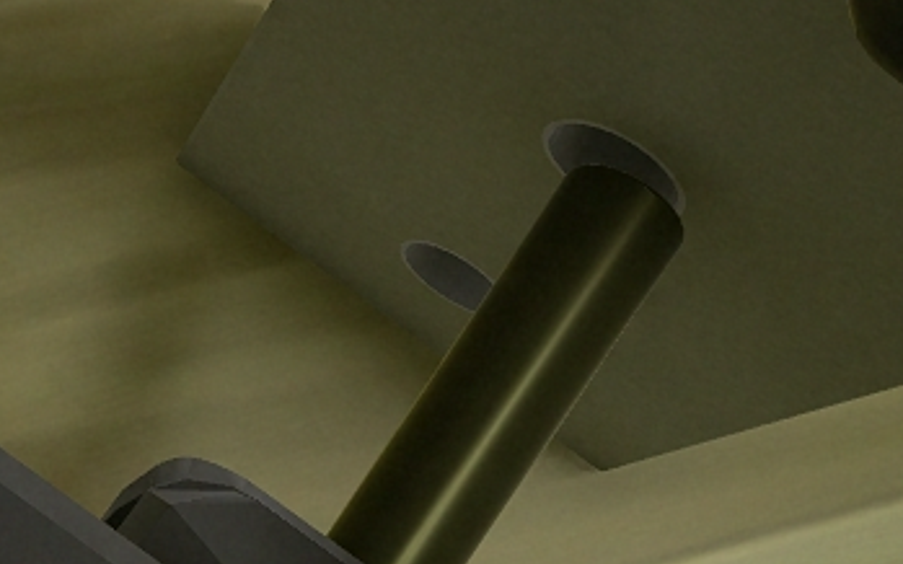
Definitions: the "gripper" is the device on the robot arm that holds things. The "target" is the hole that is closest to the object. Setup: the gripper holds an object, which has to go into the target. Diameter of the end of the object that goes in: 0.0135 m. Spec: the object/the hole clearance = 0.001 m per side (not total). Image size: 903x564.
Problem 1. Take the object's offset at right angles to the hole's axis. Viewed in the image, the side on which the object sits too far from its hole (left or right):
Right
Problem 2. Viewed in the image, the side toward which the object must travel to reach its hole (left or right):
Left
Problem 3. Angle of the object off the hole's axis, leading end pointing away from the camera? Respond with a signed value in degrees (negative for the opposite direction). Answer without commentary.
1
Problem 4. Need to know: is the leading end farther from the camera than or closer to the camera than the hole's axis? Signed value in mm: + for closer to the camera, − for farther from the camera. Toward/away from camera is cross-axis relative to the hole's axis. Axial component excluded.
9
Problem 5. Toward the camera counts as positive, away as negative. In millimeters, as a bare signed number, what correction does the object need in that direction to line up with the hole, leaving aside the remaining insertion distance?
-9
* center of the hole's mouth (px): (612, 171)
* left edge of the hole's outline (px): (549, 132)
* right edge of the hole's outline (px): (676, 210)
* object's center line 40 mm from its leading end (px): (420, 523)
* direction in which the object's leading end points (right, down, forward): [0.56, -0.80, 0.21]
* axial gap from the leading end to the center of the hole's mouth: 6 mm
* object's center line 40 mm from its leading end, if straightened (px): (415, 523)
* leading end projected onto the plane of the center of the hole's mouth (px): (659, 155)
